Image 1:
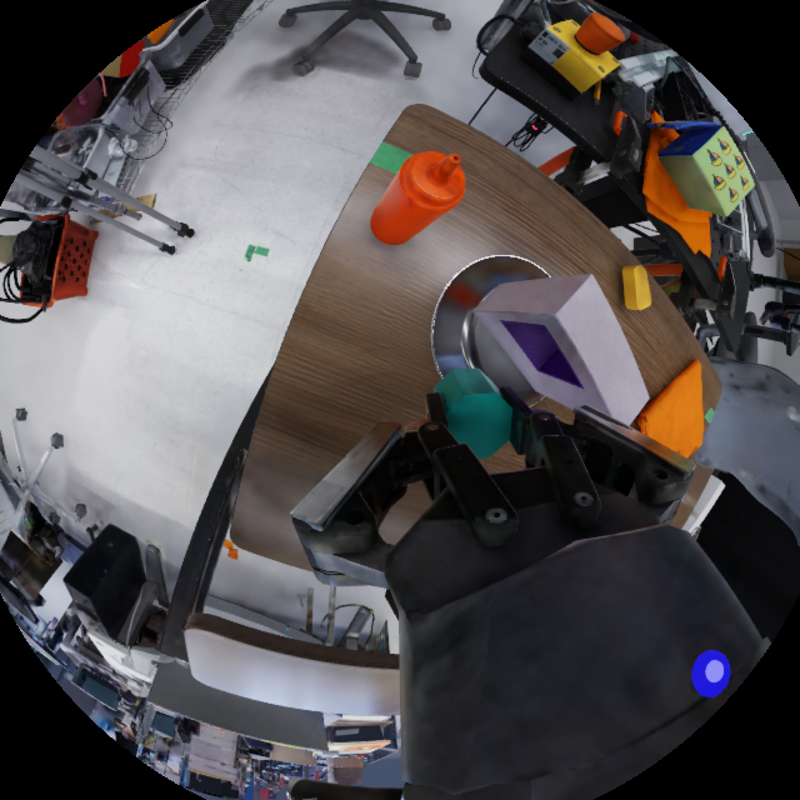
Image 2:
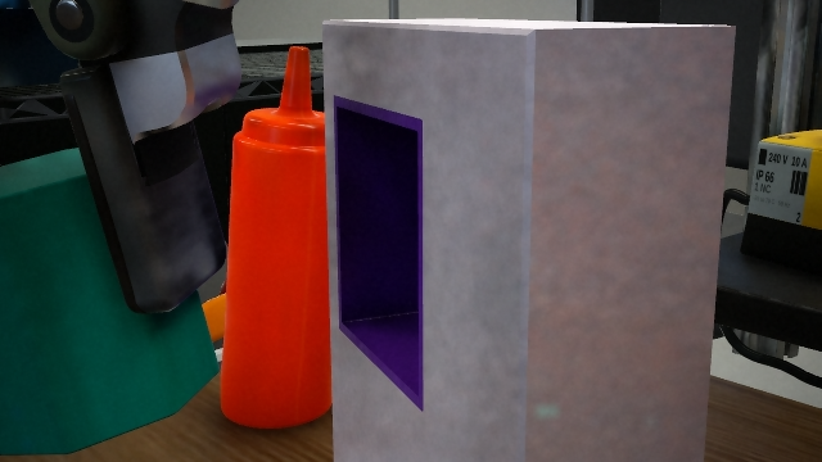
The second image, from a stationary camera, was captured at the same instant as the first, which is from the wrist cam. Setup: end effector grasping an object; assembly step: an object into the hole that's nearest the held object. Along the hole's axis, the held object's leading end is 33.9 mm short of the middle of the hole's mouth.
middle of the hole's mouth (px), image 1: (540, 352)
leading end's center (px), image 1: (495, 387)
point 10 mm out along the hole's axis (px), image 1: (529, 364)
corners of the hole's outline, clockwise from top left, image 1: (502, 322), (544, 327), (580, 386), (537, 369)
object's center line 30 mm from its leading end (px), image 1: (457, 424)
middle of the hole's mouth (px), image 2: (374, 240)
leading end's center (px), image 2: (180, 253)
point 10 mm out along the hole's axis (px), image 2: (321, 245)
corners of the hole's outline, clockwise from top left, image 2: (336, 106), (417, 131), (418, 396), (341, 322)
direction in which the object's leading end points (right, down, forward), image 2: [0.87, -0.30, 0.40]
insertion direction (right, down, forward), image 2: [0.93, -0.09, 0.37]
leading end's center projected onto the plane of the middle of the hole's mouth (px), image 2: (365, 235)
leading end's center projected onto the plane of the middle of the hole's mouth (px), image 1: (535, 345)
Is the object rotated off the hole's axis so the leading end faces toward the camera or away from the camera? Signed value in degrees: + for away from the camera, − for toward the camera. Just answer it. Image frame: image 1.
-12
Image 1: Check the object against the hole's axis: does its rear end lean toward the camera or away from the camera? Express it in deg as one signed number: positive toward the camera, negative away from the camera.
-12
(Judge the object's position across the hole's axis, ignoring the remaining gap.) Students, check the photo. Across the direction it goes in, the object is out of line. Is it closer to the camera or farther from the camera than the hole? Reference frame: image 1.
Closer
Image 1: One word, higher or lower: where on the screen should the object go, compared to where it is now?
lower
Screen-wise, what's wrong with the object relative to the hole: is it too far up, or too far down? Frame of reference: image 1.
It's too far up on the screen.
